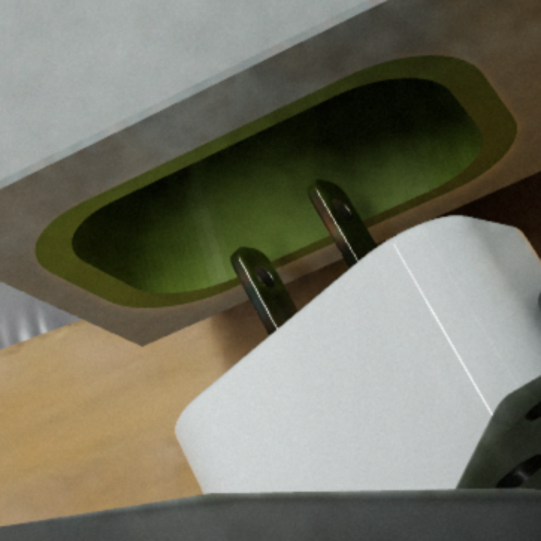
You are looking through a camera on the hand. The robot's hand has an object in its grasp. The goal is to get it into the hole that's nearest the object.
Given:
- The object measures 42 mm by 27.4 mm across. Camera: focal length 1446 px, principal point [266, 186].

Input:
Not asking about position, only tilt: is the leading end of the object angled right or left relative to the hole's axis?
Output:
left
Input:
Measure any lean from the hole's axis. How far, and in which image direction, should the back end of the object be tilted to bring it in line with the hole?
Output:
11° to the left
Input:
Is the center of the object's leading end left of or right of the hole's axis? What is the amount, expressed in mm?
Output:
left, 0.6 mm
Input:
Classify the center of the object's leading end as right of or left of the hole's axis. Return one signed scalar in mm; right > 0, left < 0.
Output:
-0.6
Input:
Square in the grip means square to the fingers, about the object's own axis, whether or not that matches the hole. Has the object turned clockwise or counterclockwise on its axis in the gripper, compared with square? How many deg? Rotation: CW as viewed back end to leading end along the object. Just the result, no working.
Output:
counterclockwise, 17°
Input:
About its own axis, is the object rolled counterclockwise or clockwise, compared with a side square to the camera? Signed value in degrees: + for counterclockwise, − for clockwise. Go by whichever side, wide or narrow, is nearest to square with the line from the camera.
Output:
27
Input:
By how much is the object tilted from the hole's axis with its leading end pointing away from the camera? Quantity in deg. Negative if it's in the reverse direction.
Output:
1
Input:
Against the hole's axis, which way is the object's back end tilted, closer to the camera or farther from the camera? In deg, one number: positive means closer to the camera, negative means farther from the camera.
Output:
1
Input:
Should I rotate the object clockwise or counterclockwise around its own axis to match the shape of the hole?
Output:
clockwise
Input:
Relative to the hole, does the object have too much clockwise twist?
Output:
No.
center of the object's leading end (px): [282, 217]
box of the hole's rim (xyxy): [74, 78, 483, 291]
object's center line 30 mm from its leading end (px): [408, 443]
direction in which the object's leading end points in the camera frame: [-0.44, -0.78, 0.44]
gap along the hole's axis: 2.7 mm
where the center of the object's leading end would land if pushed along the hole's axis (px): [275, 197]
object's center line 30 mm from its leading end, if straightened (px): [360, 464]
